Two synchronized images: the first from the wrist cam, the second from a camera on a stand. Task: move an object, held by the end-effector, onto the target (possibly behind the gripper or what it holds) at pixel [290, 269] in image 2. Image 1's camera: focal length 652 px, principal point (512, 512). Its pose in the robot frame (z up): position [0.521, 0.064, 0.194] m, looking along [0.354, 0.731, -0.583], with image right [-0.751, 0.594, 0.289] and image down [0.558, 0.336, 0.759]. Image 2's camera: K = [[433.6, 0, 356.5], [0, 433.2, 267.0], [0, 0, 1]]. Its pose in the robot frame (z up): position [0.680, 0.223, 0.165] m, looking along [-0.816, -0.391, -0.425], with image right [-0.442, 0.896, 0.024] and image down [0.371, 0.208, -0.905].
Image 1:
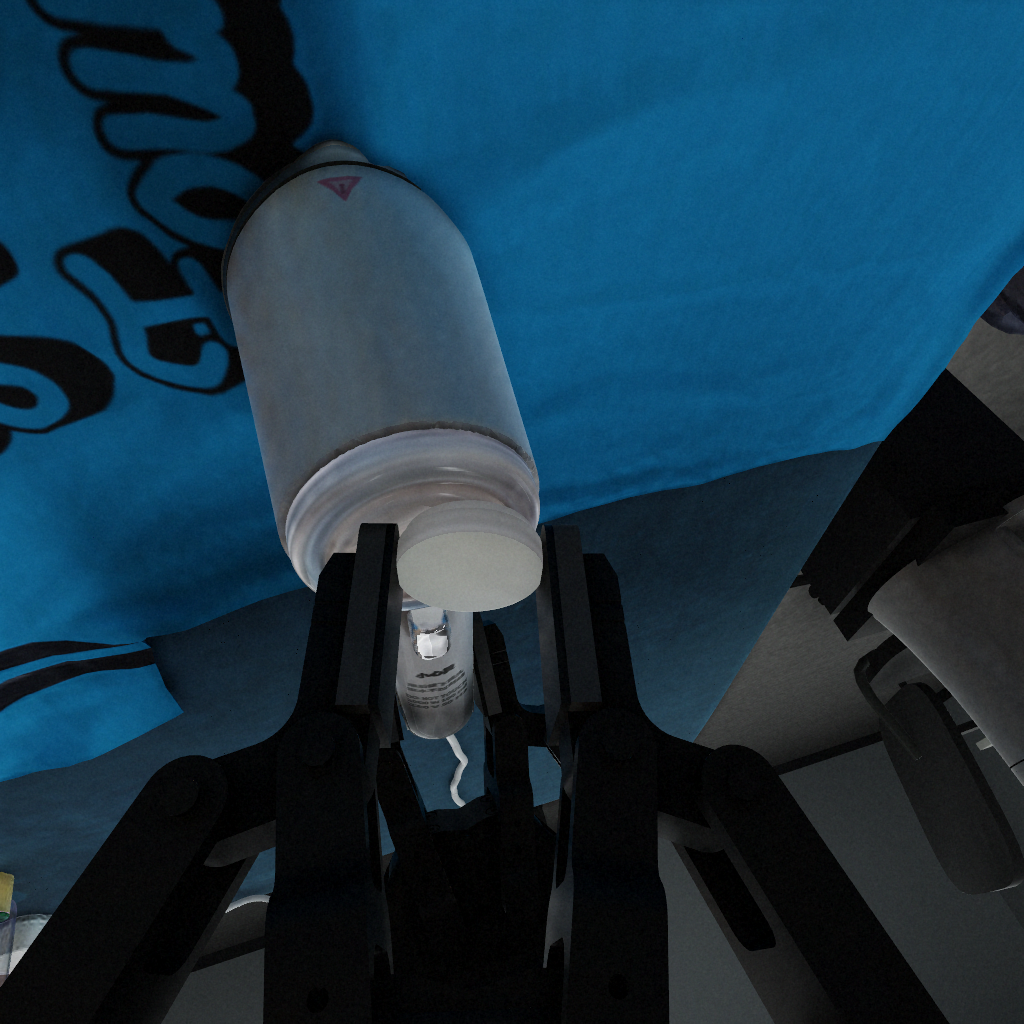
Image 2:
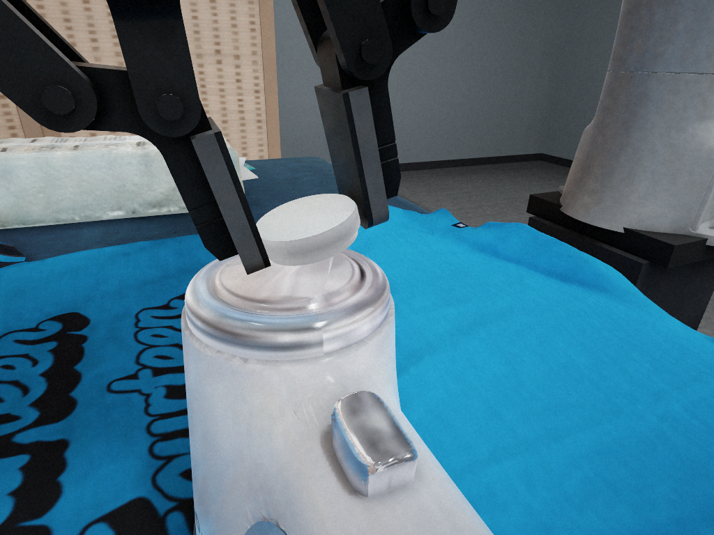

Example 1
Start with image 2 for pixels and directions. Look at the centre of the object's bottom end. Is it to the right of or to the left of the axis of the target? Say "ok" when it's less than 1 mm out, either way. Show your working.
Leading end at (312, 240), target at (290, 269)
Gap along the axis ≈ 4.6 mm
Pushed straight on, it lands at (312, 255)
Its miss has a component of 23.1 px right
Scale that way ≈ 3.52 px/mm
Offset = 23.1 / 3.52 = 6.6 mm
So: Right
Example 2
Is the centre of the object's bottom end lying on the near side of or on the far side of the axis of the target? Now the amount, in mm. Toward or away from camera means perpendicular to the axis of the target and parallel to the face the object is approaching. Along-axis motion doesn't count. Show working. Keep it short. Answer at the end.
Image 2: leading end at (312, 240), target at (290, 269)
Image 1: leading end at (470, 541), target at (425, 553)
Let g be the gap along the axis, d the offset away from image 2's camera, and s the offset to the right in image 2
s ≈ 6.6 mm
In image 2 it looks 8.2 mm out along the axis: 0.9 g + 0.43 d - 0.01 s = 8.2
In image 1 it looks -0.1 mm out along the axis: 0.82 g - 0.53 d + 0.2 s = -0.1
Solving: g = 4.5 mm, d = 9.7 mm
So: 9.7 mm to the far side
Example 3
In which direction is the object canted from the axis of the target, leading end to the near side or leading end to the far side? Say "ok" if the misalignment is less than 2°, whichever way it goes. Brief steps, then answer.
If it were straight, the object would be seen about 68° from end-on
It's seen about 65° from end-on
Its tail end leans 68 - 65 = 3° to the near side, so its leading end points to the far side
So: Far side
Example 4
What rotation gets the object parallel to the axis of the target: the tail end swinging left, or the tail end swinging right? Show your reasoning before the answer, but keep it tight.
Leading end at (312, 240)
10 mm back along its center line: (303, 209)
If it were straight, that would be at (311, 207)
The difference has a component of 8.7 px left
At about 3.57 px/mm, that's 8.7 / 3.57 = 2.4 mm
Its tail end leans asin(2.4 / 10) = 14° that way, so its leading end points right
So: Right
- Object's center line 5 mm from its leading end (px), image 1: (470, 561)
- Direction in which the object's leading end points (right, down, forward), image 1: [-0.04, -0.79, 0.62]
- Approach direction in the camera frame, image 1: [-0.29, -0.76, 0.58]
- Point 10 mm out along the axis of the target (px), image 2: (288, 235)
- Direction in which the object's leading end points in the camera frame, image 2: [0.21, 0.84, 0.50]
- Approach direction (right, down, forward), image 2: [-0.02, 0.90, 0.42]
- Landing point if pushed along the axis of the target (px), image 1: (464, 524)
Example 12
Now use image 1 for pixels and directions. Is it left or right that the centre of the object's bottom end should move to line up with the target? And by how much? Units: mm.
9.8 mm left
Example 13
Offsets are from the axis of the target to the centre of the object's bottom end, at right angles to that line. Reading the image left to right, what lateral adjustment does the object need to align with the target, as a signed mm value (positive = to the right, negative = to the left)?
-9.8 mm
